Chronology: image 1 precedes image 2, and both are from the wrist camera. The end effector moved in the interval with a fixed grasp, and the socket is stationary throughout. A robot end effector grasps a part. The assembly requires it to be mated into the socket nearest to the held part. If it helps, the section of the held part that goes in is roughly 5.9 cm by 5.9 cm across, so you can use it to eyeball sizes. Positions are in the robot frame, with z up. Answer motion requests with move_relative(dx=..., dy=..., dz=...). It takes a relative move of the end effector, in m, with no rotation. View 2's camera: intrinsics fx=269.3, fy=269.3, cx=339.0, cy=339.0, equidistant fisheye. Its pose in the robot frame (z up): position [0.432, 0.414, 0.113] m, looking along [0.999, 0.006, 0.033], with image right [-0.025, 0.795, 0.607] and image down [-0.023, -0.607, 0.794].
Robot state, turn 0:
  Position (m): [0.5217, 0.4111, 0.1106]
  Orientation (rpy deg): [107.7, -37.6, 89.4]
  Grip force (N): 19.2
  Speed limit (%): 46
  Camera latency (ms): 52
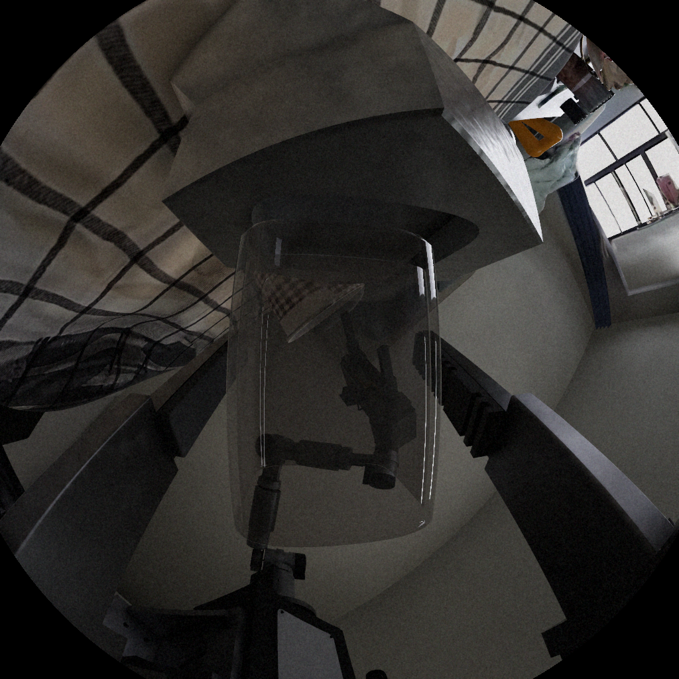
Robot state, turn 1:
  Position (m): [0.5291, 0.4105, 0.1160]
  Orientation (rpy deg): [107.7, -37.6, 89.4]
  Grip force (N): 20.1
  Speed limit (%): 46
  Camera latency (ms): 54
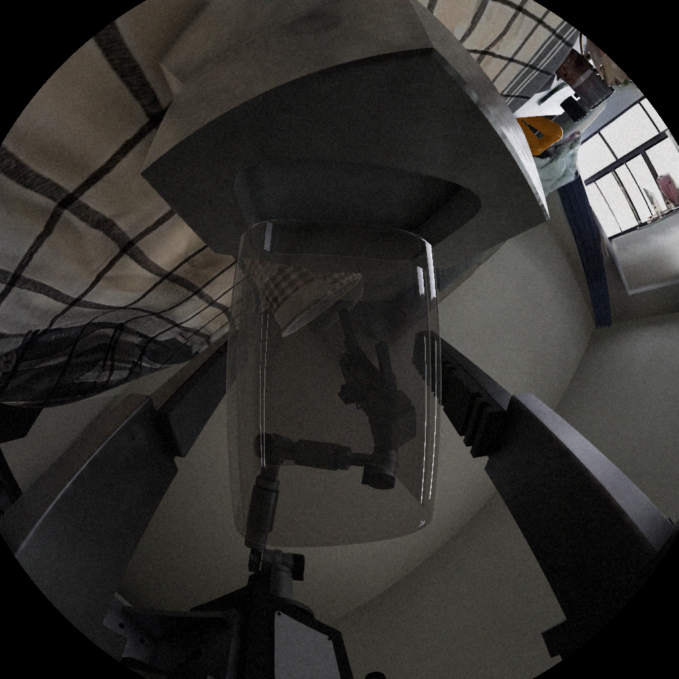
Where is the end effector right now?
[0.5291, 0.4105, 0.1160]
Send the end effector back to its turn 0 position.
move_relative(dx=-0.0074, dy=0.0006, dz=-0.0054)
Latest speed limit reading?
46%
